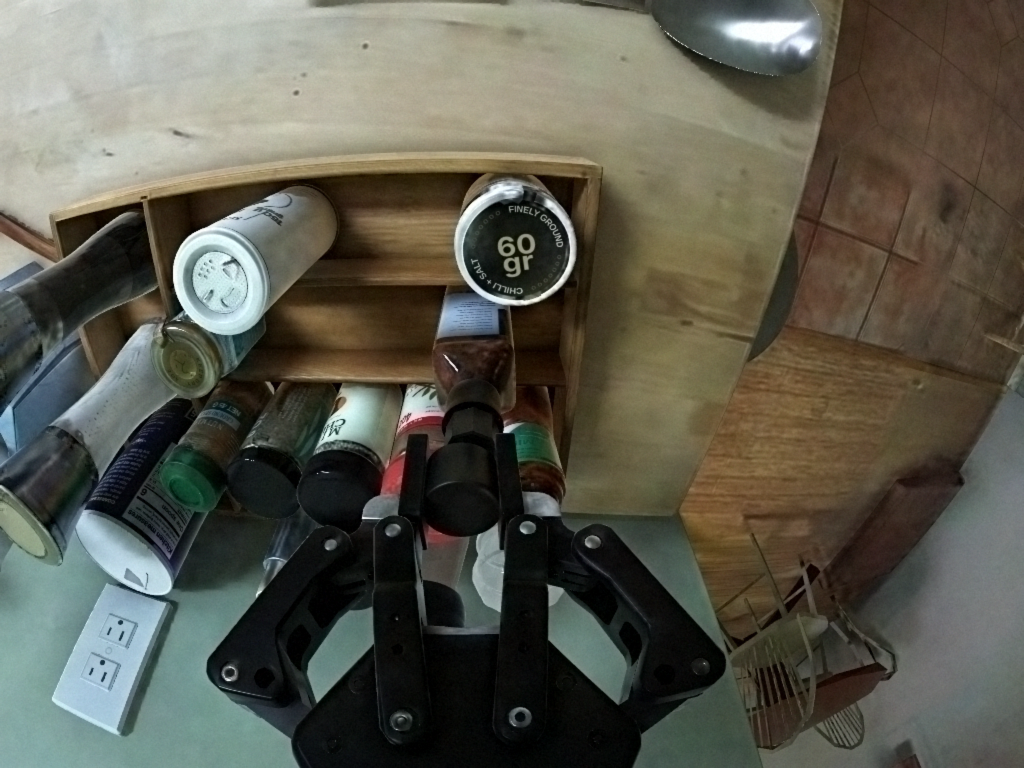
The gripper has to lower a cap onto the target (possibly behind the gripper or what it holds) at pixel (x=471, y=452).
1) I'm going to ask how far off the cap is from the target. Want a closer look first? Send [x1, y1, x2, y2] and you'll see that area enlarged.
[380, 380, 550, 550]
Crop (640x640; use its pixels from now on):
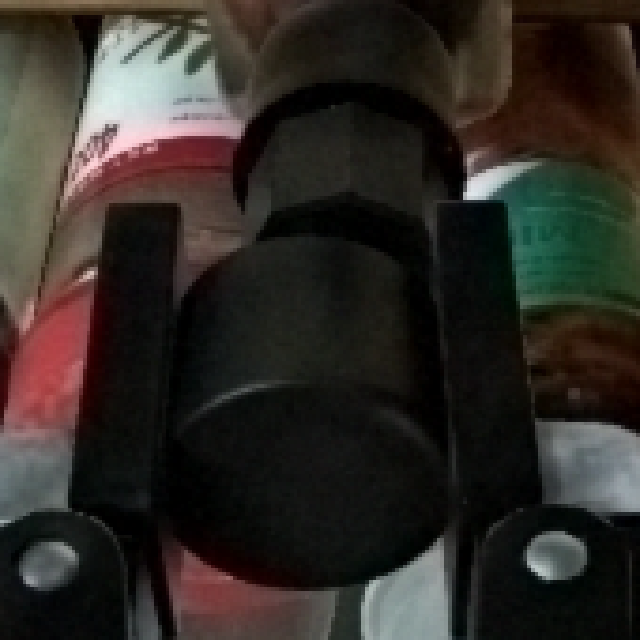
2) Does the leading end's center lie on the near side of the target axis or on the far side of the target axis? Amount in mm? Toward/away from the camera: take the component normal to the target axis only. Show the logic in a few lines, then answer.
Leading end at (308, 342), target at (343, 274)
Gap along the axis ≈ 15.0 mm
Pushed straight on, it lands at (313, 243)
Its miss has a component of 29.3 px to the near side
Scale that way ≈ 7.53 px/mm
Offset = 29.3 / 7.53 = 3.9 mm
So: Near side, 3.9 mm
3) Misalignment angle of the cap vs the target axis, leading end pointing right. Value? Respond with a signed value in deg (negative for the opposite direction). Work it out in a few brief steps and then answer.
Leading end at (308, 342)
20 mm back along its center line: (308, 493)
If it were straight, that would be at (300, 496)
The difference has a component of 8.1 px right
At about 11.54 px/mm, that's 8.1 / 11.54 = 0.7 mm
Its tail end leans asin(0.7 / 20) = 2° that way, so its leading end points left
So: -2
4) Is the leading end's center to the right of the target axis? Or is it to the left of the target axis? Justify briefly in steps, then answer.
Leading end at (308, 342), target at (343, 274)
Gap along the axis ≈ 15.0 mm
Pushed straight on, it lands at (313, 243)
Its miss has a component of 30.6 px left
Scale that way ≈ 9.78 px/mm
Offset = 30.6 / 9.78 = 3.1 mm
So: Left
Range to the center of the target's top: 18.7 cm
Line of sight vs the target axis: 40°
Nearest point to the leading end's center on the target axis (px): (339, 374)
